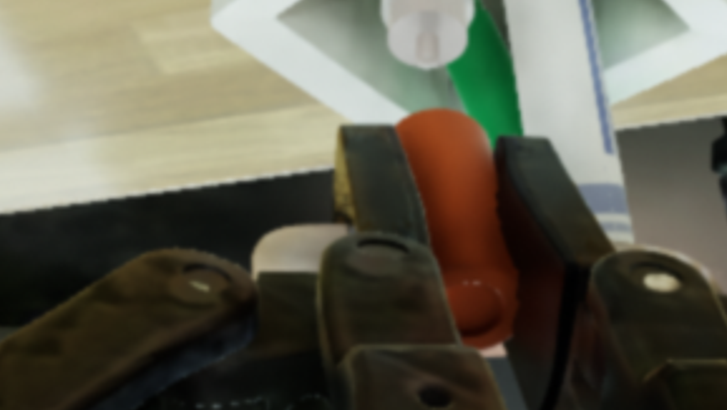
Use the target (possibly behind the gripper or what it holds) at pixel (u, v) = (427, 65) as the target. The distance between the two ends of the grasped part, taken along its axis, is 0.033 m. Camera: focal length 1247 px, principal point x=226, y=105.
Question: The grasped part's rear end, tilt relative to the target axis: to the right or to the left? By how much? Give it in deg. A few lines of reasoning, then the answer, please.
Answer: Leading end at x=434, y=154
30 mm back along its center line: x=465, y=294
If it were straight, that would be at x=444, y=349
The difference has a component of 22.8 px to the right
At about 8.12 px/mm, that's 22.8 / 8.12 = 2.8 mm
Its rear end leans asin(2.8 / 30) = 5° that way, so its leading end points to the left
Answer: 5 degrees right
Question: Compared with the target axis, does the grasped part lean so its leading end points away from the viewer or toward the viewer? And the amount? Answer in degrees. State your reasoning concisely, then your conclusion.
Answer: If it were straight, the grasped part would be seen about 56° from end-on
It's seen about 36° from end-on
Its rear end leans 56 - 36 = 20° toward the viewer, so its leading end points away from the viewer
Answer: 20 degrees away
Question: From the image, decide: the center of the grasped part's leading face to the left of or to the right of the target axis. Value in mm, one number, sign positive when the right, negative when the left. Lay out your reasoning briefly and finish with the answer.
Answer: Leading end at x=434, y=154, target at x=427, y=65
Gap along the axis ≈ 15.8 mm
Pushed straight on, it lands at x=429, y=66
Its miss has a component of 1.8 px to the right
Scale that way ≈ 6.78 px/mm
Offset = 1.8 / 6.78 = 0.3 mm
Answer: 0.3
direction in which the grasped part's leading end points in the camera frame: [0.02, -0.54, 0.84]
